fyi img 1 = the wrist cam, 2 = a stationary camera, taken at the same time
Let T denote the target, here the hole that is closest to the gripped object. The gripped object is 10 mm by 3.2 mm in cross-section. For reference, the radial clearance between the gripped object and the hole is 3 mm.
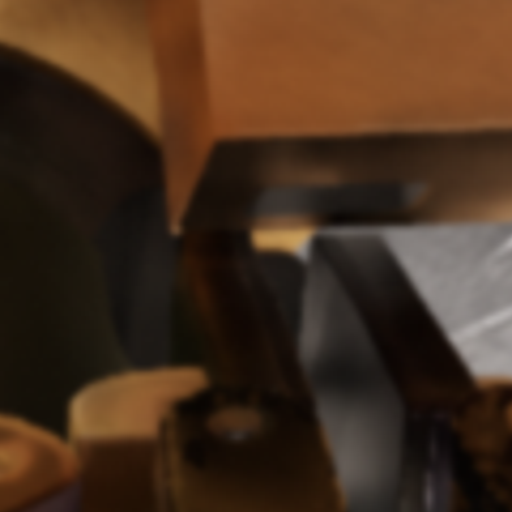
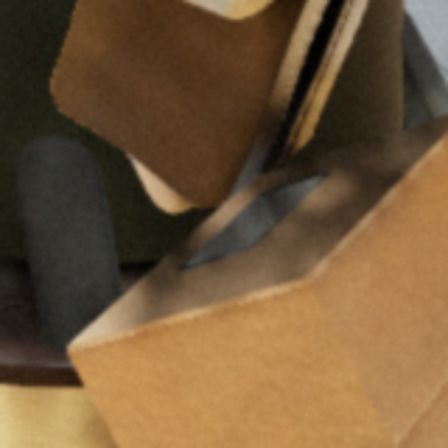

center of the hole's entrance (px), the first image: (338, 199)
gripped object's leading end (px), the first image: (265, 251)
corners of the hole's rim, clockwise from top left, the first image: (265, 188), (431, 182), (407, 210), (249, 215)
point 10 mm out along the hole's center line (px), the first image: (351, 300)
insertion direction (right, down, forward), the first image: [-0.05, -0.92, 0.38]
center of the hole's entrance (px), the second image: (256, 219)
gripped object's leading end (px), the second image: (193, 205)
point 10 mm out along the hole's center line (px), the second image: (210, 133)
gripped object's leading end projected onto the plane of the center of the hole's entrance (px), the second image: (201, 220)
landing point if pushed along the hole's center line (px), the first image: (263, 233)

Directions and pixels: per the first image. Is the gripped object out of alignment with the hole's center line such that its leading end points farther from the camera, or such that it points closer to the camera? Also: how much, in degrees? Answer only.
0 degrees

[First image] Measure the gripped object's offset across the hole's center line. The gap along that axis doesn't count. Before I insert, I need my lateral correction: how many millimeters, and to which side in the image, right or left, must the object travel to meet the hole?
8 mm, right

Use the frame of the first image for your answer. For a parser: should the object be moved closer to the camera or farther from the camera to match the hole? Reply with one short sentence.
It should be moved closer to the camera.

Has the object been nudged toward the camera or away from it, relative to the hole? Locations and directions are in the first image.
Away from it

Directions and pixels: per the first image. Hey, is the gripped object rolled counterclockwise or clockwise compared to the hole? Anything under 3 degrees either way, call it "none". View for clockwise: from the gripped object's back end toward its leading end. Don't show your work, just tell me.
counterclockwise

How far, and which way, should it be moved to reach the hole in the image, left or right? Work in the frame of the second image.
5 mm right

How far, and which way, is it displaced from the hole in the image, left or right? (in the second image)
5 mm left

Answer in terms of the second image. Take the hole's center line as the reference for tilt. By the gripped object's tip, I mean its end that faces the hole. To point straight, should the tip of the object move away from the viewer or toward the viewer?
away
